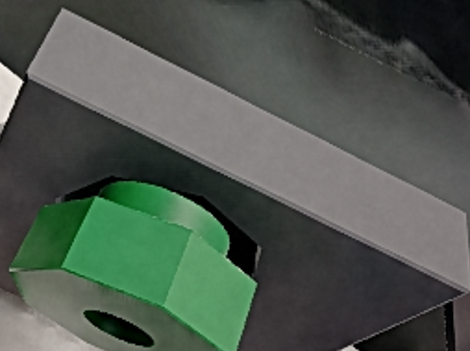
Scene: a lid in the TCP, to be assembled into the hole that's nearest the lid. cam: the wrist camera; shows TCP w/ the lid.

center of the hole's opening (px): (154, 245)
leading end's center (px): (163, 220)
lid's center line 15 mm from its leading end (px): (134, 288)
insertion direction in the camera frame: [0.27, -0.70, 0.66]
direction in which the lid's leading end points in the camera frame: [0.38, -0.76, 0.53]
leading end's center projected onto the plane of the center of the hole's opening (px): (168, 202)

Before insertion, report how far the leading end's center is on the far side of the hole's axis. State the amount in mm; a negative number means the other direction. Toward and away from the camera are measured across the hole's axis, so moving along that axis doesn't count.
-18.3

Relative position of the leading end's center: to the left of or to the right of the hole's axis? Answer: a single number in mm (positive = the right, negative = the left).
0.3

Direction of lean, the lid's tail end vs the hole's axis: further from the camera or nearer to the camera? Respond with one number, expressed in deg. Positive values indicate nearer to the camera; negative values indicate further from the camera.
-8

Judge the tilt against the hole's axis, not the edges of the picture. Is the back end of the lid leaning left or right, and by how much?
Left, 6°
